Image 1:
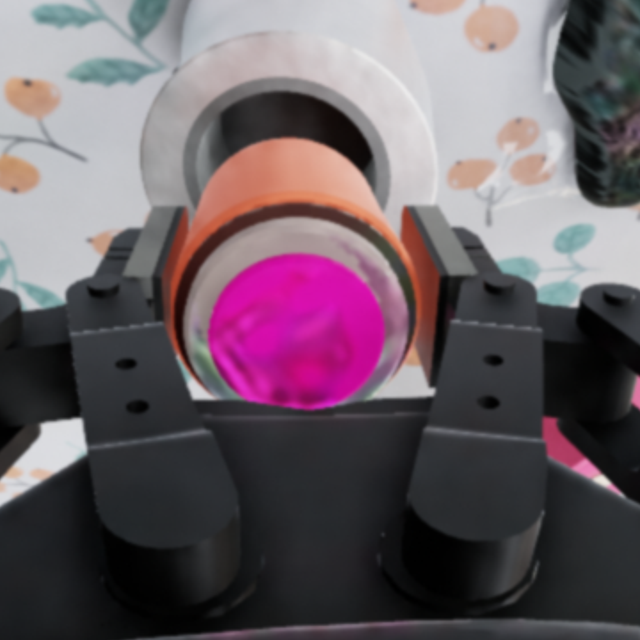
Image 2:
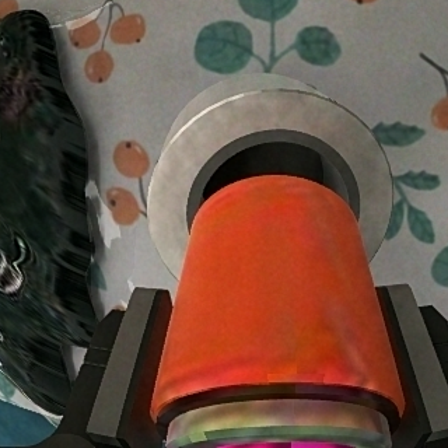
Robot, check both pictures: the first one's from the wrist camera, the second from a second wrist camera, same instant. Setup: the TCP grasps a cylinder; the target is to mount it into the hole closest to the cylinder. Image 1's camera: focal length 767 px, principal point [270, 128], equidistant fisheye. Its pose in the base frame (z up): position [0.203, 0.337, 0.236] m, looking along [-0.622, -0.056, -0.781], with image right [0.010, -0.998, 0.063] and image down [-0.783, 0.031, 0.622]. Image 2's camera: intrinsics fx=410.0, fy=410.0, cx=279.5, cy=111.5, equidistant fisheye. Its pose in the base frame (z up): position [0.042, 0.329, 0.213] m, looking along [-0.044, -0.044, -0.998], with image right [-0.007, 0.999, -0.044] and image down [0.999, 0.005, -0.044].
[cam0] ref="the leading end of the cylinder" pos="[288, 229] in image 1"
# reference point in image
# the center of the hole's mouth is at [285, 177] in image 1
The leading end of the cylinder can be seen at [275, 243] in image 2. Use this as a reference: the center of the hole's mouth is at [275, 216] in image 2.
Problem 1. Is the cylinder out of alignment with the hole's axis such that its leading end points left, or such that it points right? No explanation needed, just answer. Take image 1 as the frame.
left
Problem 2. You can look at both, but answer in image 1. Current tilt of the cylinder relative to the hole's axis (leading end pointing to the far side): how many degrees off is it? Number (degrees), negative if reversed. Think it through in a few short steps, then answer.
If it were straight, the cylinder would be seen about 33° from end-on
It's seen about 18° from end-on
Its tail end leans 33 - 18 = 15° to the near side, so its leading end points to the far side
=> +15
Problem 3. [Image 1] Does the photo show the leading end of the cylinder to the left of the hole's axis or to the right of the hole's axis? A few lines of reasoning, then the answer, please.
Leading end at [288, 229], hole at [285, 177]
Gap along the axis ≈ 20.9 mm
Pushed straight in, it lands at [298, 187]
Its miss has a component of 15.2 px right
Scale that way ≈ 3.82 px/mm
Offset = 15.2 / 3.82 = 4.0 mm
=> right
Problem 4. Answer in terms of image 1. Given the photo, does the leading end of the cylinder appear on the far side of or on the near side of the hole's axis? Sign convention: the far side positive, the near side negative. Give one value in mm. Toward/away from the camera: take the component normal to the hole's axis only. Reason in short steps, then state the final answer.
Image 1: leading end at [288, 229], hole at [285, 177]
Image 2: leading end at [275, 243], hole at [275, 216]
Let g be the gap along the axis, d the offset away from image 1's camera, and s the offset to the right in image 1
s ≈ 4.0 mm
In image 1 it looks 11.8 mm out along the axis: 0.48 g + 0.88 d - 0.02 s = 11.8
In image 2 it looks 6.4 mm out along the axis: 0.46 g - 0.77 d - 0.43 s = 6.4
Solving: g = 21.0 mm, d = 2.0 mm
=> +2.0
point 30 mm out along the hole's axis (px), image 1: [268, 238]
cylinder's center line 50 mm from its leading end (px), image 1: [292, 316]
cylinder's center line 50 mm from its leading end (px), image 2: [280, 427]
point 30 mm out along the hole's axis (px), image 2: [295, 269]
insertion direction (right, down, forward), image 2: [-0.16, -0.20, 0.97]
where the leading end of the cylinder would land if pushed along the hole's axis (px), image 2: [264, 209]
